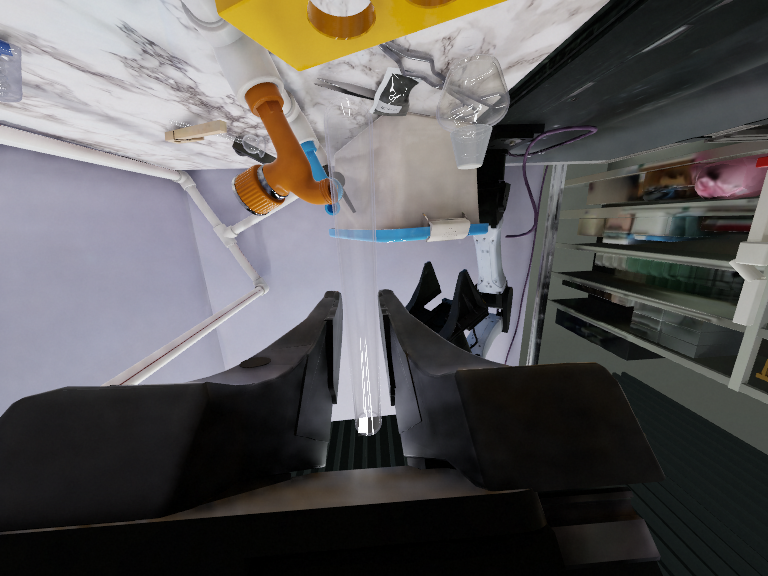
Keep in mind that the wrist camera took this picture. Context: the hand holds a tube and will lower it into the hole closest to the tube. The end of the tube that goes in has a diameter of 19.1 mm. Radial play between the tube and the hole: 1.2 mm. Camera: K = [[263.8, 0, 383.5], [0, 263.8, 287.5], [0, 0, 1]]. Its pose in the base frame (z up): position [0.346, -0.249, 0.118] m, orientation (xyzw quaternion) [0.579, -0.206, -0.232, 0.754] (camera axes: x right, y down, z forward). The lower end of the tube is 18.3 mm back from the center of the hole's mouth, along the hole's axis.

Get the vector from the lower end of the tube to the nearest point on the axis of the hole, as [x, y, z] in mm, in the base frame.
[7.0, 7.6, 0.0]
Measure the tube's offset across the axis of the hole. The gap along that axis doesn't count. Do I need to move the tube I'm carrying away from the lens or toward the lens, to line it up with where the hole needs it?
I need to move it toward the lens.
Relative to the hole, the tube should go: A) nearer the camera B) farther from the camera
A
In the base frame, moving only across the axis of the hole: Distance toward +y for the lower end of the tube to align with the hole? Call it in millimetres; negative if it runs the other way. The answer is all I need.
7.6
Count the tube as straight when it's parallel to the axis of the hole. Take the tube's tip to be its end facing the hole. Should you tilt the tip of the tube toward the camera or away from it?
away
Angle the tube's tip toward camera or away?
away
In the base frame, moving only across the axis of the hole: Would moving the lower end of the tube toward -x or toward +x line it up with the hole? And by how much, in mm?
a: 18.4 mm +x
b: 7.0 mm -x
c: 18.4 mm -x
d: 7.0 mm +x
d
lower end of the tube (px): (346,94)
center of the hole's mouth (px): (341,16)
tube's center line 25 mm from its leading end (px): (351,166)
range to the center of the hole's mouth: 12.6 cm
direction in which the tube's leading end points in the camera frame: [-0.01, -0.88, -0.48]
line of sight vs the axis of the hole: 58 degrees
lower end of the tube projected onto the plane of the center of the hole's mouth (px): (342,37)
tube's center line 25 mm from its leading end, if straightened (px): (351,165)
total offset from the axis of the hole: 10.4 mm
